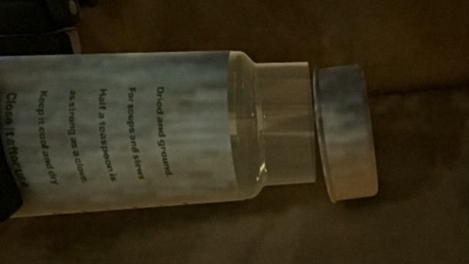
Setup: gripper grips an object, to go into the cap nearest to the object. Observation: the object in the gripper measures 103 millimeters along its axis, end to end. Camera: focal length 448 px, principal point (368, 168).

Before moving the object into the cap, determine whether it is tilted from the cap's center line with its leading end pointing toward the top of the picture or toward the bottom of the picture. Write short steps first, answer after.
Leading end at (311, 122)
50 mm back along its center line: (134, 131)
If it were straight, that would be at (146, 143)
The difference has a component of 12.4 px toward the top of the picture
At about 3.44 px/mm, that's 12.4 / 3.44 = 3.6 mm
Its tail end leans asin(3.6 / 50) = 4° that way, so its leading end points toward the bottom of the picture
=> down
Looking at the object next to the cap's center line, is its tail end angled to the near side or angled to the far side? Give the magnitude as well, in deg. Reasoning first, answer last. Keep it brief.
Leading end at (311, 122)
50 mm back along its center line: (134, 131)
If it were straight, that would be at (146, 143)
The difference has a component of 12.1 px to the near side
At about 1.66 px/mm, that's 12.1 / 1.66 = 7.3 mm
Its tail end leans asin(7.3 / 50) = 8° that way, so its leading end points to the far side
=> near side, 8 deg
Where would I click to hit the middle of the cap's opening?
(325, 135)
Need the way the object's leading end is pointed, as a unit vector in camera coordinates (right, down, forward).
[0.99, -0.07, 0.16]
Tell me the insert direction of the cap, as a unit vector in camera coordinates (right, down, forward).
[0.99, -0.13, 0.01]
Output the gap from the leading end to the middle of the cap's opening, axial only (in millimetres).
3.8 mm
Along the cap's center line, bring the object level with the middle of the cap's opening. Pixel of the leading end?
(323, 121)
